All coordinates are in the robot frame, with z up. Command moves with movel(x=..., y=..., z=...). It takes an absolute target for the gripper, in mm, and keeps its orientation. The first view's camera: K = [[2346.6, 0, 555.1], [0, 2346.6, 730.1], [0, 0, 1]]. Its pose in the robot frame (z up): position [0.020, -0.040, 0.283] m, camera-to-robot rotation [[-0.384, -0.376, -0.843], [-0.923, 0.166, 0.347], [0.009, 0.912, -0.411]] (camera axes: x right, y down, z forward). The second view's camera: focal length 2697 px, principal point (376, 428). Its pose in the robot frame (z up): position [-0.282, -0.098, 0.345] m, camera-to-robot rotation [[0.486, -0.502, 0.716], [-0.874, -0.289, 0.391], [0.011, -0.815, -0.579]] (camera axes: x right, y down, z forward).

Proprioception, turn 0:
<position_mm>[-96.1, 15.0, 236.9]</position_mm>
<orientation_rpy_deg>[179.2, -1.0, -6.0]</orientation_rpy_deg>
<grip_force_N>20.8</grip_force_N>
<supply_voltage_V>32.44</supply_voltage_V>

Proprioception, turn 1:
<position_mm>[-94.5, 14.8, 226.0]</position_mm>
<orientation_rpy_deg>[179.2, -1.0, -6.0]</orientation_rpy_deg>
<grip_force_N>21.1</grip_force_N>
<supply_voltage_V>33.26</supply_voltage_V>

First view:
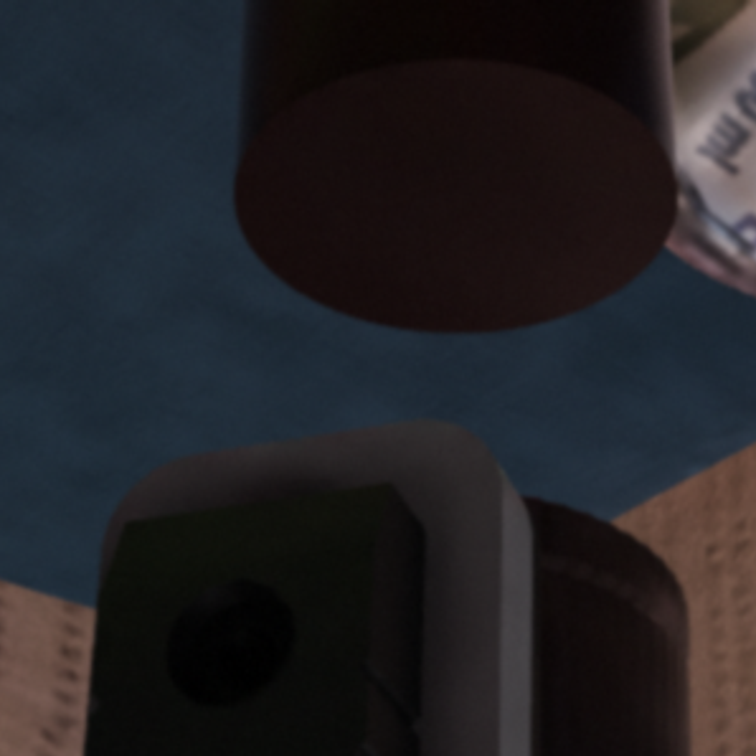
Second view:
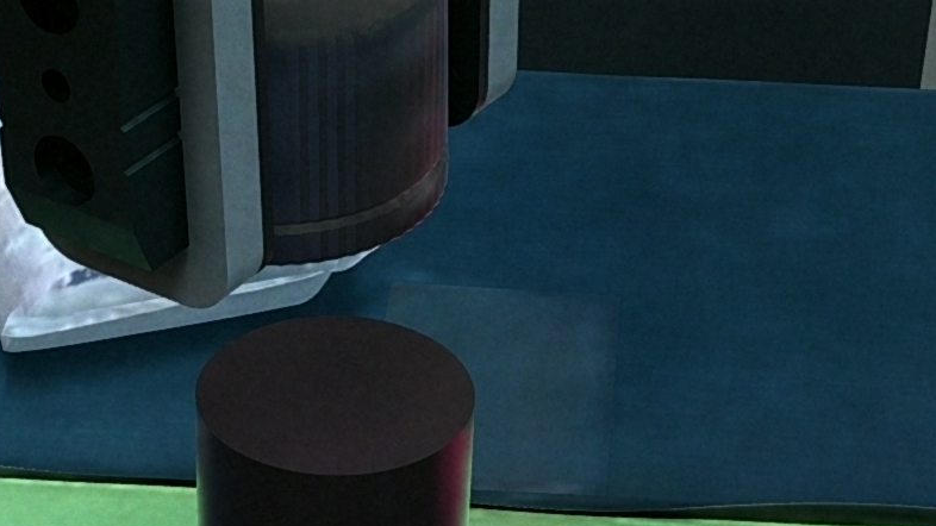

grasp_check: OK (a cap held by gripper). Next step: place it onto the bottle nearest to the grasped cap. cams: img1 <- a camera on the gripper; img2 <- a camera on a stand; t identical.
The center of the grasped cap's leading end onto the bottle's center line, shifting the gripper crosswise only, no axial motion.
movel(x=-90.2, y=10.4, z=226.0)

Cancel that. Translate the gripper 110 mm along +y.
movel(x=-94.5, y=124.8, z=226.0)
